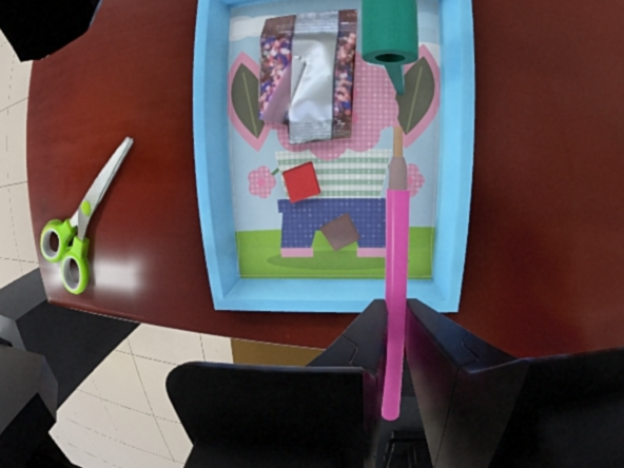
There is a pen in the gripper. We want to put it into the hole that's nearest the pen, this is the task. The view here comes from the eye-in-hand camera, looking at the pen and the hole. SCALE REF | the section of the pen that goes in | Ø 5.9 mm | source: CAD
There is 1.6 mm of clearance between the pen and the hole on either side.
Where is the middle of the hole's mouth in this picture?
(390, 58)

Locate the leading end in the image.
(397, 127)

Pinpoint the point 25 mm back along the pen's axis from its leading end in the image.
(397, 209)

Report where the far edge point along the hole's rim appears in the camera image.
(390, 62)

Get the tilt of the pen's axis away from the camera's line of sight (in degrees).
83

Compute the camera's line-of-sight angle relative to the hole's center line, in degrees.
72

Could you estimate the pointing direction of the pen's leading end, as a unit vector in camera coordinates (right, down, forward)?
[-0.01, -0.93, -0.37]

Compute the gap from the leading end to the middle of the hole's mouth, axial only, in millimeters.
22.9

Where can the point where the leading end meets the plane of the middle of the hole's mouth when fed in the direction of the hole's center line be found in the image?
(397, 55)

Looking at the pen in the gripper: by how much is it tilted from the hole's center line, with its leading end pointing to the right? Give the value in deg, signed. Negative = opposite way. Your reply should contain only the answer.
-1

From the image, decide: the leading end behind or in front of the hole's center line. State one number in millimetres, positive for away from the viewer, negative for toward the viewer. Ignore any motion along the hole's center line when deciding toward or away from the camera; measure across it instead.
-2.6
